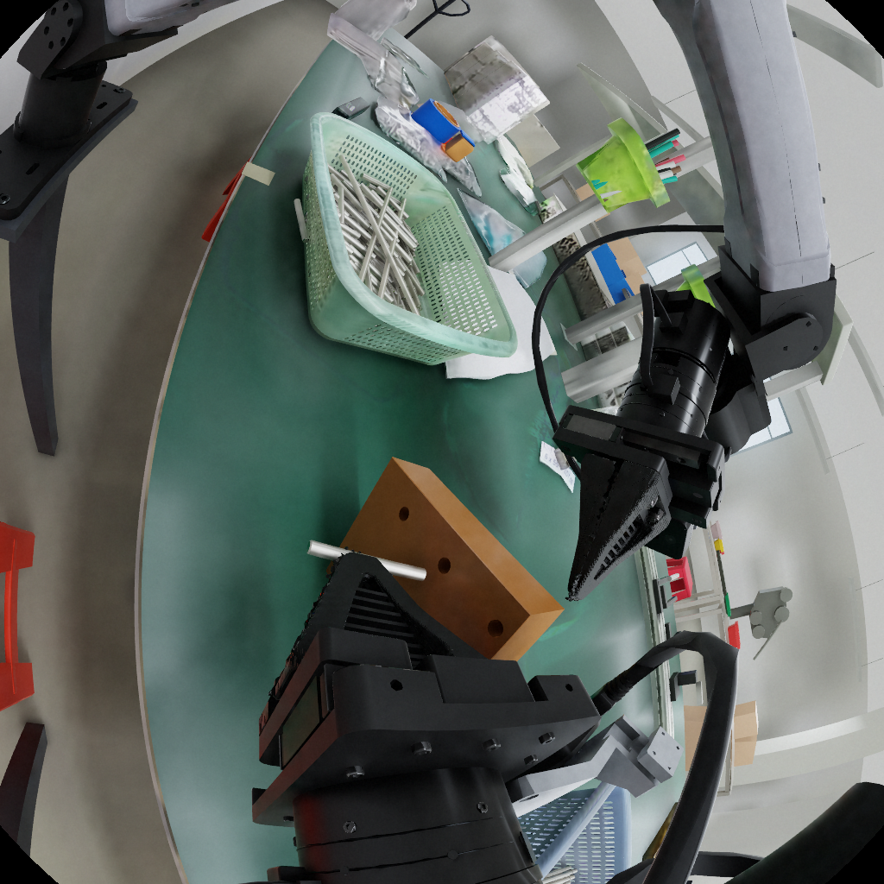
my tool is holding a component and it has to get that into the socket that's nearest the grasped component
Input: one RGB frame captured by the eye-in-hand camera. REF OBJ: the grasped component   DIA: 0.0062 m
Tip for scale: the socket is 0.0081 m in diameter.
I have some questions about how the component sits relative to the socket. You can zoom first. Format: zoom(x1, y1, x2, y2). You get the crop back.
zoom(360, 510, 470, 620)
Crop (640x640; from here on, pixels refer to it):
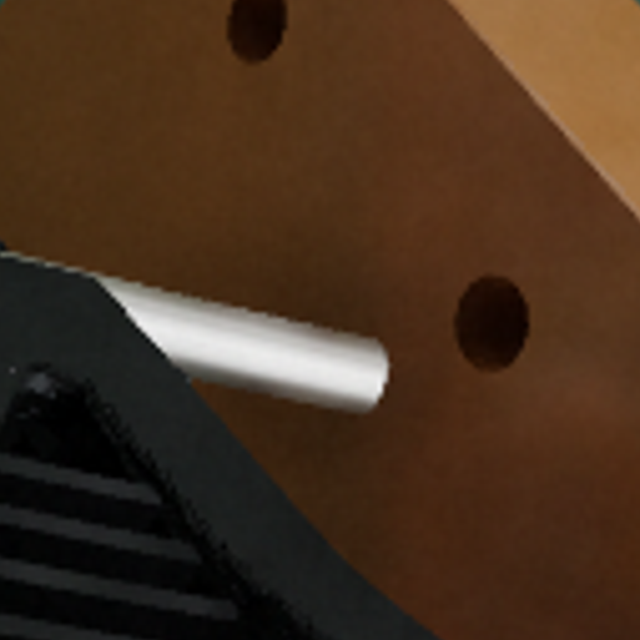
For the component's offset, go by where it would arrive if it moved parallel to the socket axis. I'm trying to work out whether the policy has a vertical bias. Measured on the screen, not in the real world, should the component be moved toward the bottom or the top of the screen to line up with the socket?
Top
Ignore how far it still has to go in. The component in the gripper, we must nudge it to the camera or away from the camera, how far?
To the camera, 4.2 mm.
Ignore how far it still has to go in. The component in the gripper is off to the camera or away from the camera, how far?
Away from the camera, 4.2 mm.
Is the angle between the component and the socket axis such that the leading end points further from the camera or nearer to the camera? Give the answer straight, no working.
Nearer
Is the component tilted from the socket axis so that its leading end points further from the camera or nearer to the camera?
Nearer
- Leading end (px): (372, 377)
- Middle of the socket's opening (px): (491, 323)
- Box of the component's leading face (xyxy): [353, 340, 393, 415]
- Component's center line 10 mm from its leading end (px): (260, 353)
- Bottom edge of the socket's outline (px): (488, 372)
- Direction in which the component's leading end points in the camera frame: [0.84, 0.33, 0.43]
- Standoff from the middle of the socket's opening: 8.9 mm
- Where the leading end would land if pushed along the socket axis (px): (449, 381)
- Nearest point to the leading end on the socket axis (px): (414, 317)
